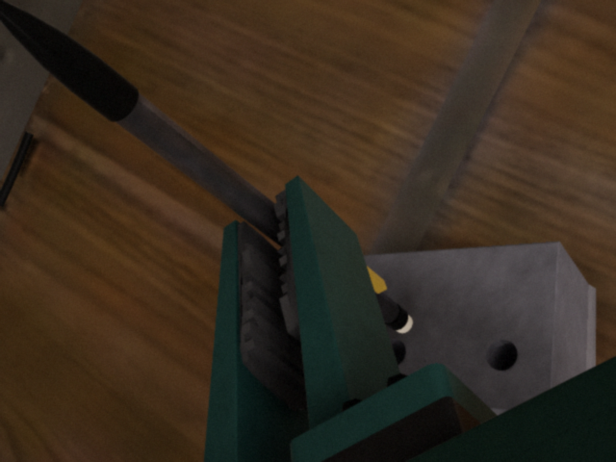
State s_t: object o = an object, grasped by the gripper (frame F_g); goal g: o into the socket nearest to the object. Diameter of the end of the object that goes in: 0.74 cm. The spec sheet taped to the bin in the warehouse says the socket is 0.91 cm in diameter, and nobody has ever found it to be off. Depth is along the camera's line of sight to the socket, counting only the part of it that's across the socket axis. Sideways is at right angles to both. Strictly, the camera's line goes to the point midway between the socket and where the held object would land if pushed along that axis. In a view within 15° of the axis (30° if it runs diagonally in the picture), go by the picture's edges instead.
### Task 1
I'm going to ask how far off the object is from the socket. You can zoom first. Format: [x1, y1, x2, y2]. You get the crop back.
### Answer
[350, 260, 480, 390]
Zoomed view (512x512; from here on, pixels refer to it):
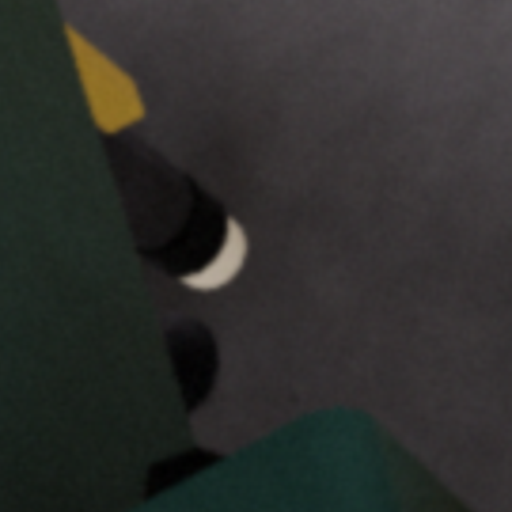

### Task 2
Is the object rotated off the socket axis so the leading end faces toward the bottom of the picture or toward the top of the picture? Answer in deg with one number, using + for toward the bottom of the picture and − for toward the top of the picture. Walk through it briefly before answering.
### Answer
Leading end at (214, 255)
10 mm back along its center line: (156, 210)
If it were straight, that would be at (157, 212)
The difference has a component of 1.3 px toward the top of the picture
At about 12.95 px/mm, that's 1.3 / 12.95 = 0.1 mm
Its back end leans asin(0.1 / 10) = 1° that way, so its leading end points toward the bottom of the picture
So: 1

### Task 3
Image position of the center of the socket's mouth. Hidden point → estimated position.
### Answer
(166, 367)

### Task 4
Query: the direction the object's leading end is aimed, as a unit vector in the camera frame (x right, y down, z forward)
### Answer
[0.55, 0.45, 0.71]

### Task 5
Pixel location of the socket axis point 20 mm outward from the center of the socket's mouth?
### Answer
(44, 284)

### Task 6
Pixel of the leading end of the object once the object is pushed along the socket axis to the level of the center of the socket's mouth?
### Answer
(219, 259)

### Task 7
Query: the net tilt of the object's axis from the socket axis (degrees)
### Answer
1 degree
